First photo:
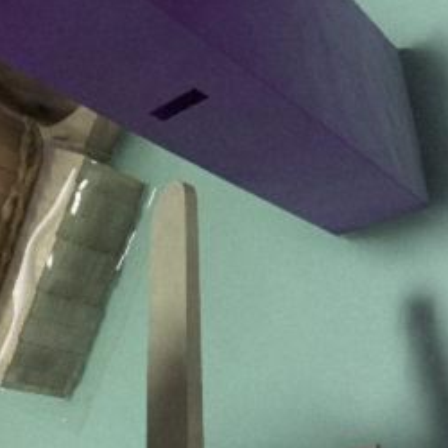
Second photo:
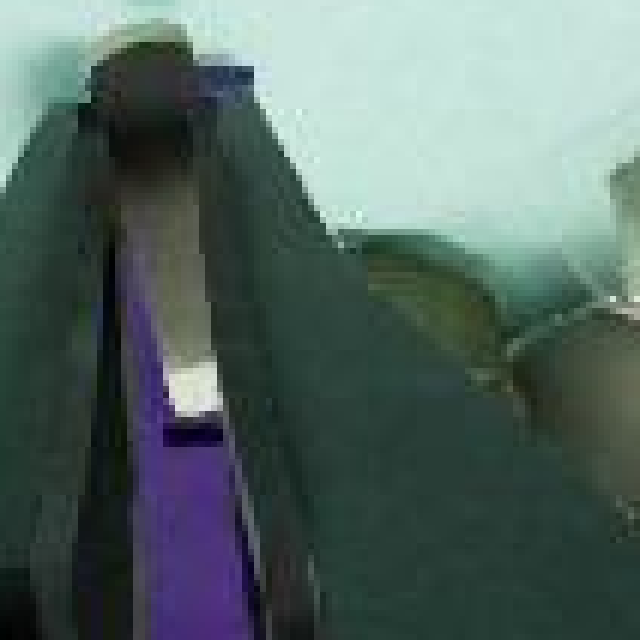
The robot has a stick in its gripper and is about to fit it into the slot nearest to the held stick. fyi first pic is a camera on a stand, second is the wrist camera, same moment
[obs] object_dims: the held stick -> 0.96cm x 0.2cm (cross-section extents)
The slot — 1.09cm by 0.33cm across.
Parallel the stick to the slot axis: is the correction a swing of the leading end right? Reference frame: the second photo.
No

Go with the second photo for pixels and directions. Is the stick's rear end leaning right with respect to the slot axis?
No

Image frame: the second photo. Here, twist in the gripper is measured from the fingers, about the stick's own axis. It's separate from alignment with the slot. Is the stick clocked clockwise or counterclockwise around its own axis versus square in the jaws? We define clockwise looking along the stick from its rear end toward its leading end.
Counterclockwise

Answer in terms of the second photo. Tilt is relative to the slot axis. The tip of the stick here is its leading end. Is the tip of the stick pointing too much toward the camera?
No

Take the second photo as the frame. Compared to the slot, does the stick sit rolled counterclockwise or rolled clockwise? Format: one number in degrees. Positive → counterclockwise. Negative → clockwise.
+13

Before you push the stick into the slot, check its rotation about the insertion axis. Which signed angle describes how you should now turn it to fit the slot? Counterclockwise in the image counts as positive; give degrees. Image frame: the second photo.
-13°

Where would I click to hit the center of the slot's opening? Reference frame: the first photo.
x=178, y=105

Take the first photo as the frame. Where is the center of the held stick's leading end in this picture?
x=173, y=185

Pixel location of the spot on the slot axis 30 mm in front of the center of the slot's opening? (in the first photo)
x=164, y=288

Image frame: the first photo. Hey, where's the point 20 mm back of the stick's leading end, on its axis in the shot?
x=172, y=313

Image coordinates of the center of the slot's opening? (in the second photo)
x=198, y=434

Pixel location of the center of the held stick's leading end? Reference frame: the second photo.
x=206, y=404

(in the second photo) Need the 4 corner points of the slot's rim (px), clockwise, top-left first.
x=164, y=425, x=232, y=425, x=233, y=444, x=165, y=444

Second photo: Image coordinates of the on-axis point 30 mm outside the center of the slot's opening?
x=218, y=368

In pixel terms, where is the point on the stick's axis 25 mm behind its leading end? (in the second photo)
x=196, y=354

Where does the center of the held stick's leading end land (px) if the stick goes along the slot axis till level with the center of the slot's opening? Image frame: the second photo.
x=197, y=434

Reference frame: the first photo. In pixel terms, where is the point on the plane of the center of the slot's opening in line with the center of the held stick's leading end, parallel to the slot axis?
x=179, y=105

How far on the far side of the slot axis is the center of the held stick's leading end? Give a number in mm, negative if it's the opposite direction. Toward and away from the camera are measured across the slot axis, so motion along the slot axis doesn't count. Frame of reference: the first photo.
-0.1

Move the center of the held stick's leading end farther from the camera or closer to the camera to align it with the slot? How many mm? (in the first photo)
0.1 mm farther
